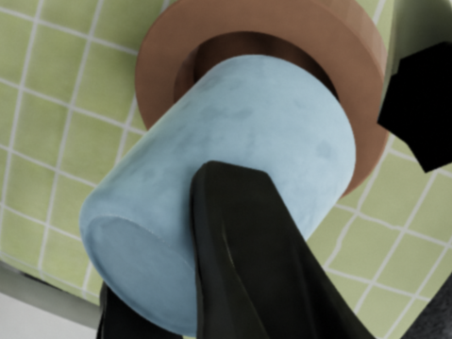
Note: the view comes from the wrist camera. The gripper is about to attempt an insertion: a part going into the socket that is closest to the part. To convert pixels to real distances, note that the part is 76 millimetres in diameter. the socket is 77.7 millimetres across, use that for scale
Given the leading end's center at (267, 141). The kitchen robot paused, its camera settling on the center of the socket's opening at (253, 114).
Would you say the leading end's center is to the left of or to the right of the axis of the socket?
Right

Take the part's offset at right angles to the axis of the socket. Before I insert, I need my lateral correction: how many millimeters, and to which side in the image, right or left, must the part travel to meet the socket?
10.3 mm, left

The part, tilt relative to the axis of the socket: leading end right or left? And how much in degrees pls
11° right
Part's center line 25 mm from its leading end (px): (238, 173)
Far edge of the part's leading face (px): (239, 197)
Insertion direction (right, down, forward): [0.35, -0.56, 0.75]
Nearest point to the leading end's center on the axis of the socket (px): (245, 131)
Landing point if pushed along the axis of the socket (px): (275, 123)
